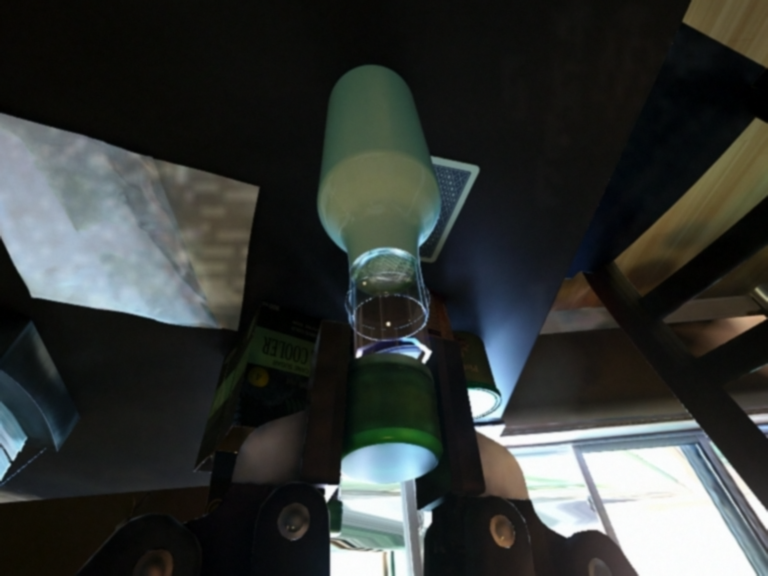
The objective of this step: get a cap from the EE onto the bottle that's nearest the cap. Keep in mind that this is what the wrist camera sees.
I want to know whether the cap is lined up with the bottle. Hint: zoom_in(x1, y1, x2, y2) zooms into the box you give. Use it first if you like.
zoom_in(250, 290, 490, 530)
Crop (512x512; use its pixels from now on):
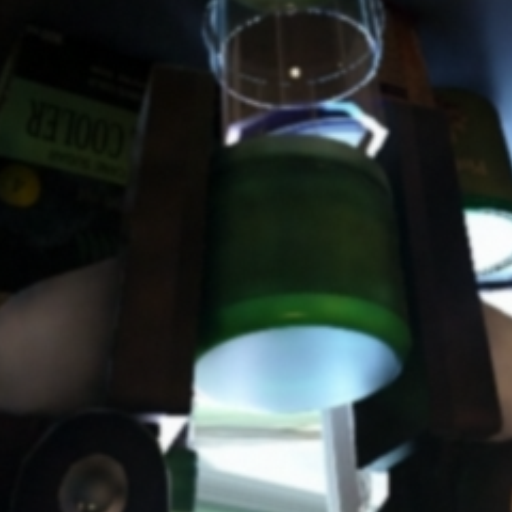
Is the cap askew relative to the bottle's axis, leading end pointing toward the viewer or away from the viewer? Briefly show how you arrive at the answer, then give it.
If it were straight, the cap would be seen about 63° from end-on
It's seen about 56° from end-on
Its back end leans 63 - 56 = 7° toward the viewer, so its leading end points away from the viewer
So: away
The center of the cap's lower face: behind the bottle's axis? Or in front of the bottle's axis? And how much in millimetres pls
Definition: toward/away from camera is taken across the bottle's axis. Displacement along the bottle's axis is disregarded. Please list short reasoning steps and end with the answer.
Leading end at (283, 197), bottle at (304, 146)
Gap along the axis ≈ 5.5 mm
Pushed straight on, it lands at (281, 157)
Its miss has a component of 9.3 px away from the viewer
Scale that way ≈ 4.16 px/mm
Offset = 9.3 / 4.16 = 2.2 mm
So: behind, 2.2 mm
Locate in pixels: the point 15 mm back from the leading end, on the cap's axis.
(291, 318)
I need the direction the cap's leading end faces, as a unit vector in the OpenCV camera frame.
[-0.05, -0.66, 0.74]
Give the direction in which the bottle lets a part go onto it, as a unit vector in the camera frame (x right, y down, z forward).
[-0.06, -0.74, 0.67]
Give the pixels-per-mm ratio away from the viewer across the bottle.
4.2
